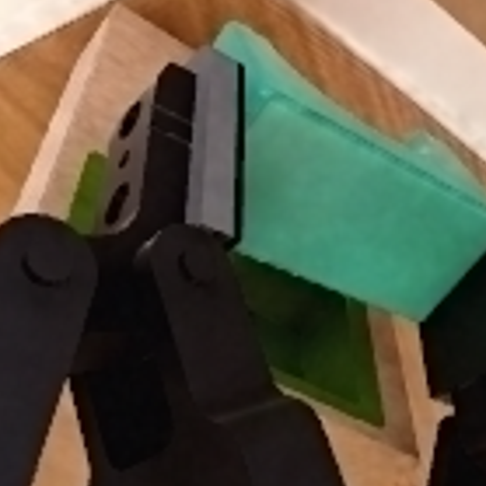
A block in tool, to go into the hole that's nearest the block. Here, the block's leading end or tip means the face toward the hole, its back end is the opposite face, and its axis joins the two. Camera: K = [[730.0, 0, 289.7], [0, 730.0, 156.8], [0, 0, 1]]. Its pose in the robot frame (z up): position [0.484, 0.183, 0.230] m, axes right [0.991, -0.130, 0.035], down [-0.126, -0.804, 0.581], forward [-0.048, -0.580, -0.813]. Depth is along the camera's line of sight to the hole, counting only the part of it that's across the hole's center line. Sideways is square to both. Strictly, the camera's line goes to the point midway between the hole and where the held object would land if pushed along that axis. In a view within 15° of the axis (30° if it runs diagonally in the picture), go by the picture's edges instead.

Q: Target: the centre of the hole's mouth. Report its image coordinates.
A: (237, 288)
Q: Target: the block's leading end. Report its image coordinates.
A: (287, 235)
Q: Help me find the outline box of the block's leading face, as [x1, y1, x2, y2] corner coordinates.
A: [147, 138, 421, 328]
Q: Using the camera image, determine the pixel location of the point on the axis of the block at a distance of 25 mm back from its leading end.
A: (362, 138)
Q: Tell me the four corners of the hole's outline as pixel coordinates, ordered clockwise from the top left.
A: (115, 171), (345, 293), (360, 407), (86, 281)
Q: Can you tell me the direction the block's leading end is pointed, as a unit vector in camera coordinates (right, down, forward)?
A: [-0.57, 0.76, 0.30]
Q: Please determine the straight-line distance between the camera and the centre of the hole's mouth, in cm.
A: 15.1 cm
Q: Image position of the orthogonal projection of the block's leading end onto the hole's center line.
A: (280, 244)
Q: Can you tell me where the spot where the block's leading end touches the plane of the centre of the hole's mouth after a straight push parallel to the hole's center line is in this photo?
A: (244, 278)
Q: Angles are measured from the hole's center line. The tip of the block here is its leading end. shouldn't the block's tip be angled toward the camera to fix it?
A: no
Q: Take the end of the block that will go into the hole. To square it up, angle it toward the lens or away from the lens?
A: Away from the lens
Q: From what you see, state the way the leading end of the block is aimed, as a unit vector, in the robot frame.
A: [-0.68, -0.72, 0.18]
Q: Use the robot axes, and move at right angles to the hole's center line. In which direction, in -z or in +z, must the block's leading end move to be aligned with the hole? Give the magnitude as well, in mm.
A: +z, 3.8 mm
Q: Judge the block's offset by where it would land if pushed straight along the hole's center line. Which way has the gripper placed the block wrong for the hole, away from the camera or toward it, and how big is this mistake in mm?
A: Away from the camera, 4.1 mm.
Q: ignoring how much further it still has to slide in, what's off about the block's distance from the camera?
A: it's too far
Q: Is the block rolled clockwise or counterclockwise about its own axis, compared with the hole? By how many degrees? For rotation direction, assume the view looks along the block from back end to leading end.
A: counterclockwise, 8.6°
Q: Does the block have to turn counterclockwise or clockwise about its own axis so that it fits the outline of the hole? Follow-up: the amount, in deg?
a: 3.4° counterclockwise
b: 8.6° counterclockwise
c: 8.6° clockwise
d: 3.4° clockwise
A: c
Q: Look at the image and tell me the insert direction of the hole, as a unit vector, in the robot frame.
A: [-0.71, -0.71, 0.00]
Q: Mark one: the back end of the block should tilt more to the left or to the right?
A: right
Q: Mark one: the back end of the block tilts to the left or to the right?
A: left
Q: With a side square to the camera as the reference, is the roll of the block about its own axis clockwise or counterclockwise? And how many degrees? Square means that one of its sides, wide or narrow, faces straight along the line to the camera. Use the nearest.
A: counterclockwise, 35.1°
